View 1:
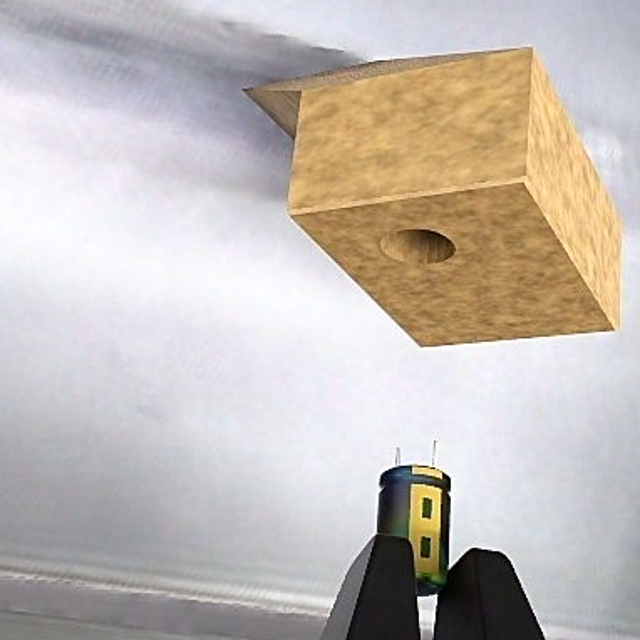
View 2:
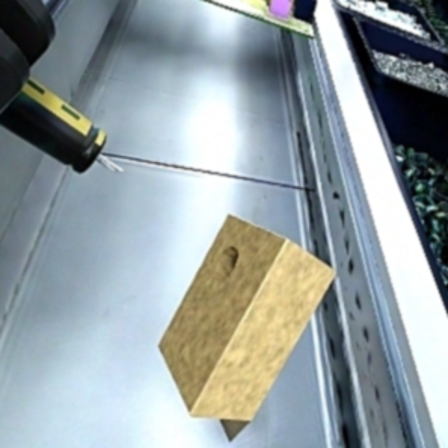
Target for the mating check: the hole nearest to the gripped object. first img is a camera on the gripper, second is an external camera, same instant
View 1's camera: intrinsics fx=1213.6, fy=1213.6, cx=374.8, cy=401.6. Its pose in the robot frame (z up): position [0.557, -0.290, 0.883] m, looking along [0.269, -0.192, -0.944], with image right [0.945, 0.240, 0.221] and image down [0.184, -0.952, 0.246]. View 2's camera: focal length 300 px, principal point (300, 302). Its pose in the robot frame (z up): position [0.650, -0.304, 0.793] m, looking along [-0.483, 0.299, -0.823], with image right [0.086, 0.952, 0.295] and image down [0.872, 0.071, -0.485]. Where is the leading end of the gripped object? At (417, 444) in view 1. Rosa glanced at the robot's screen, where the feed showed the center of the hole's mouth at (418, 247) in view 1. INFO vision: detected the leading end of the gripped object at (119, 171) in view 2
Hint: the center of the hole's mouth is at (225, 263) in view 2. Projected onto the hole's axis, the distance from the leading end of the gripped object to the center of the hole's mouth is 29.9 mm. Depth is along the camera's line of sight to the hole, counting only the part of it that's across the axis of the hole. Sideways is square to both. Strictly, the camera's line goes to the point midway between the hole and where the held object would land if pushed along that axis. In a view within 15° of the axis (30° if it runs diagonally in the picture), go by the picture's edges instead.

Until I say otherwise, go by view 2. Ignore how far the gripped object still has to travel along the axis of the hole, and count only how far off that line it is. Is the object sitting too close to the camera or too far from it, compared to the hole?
Too close

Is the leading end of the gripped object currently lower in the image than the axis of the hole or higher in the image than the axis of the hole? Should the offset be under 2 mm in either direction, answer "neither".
higher

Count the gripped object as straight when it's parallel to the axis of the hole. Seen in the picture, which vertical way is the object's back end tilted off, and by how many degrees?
Up, 5°

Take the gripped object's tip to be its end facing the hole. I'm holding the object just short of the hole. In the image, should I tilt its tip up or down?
Up

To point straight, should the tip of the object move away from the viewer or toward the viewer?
toward
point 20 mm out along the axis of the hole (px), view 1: (406, 388)
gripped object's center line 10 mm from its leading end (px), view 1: (413, 524)
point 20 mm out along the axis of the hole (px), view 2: (150, 226)
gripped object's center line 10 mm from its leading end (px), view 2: (54, 127)
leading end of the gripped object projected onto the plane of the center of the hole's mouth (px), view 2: (247, 245)
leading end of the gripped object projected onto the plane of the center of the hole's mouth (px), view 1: (435, 217)
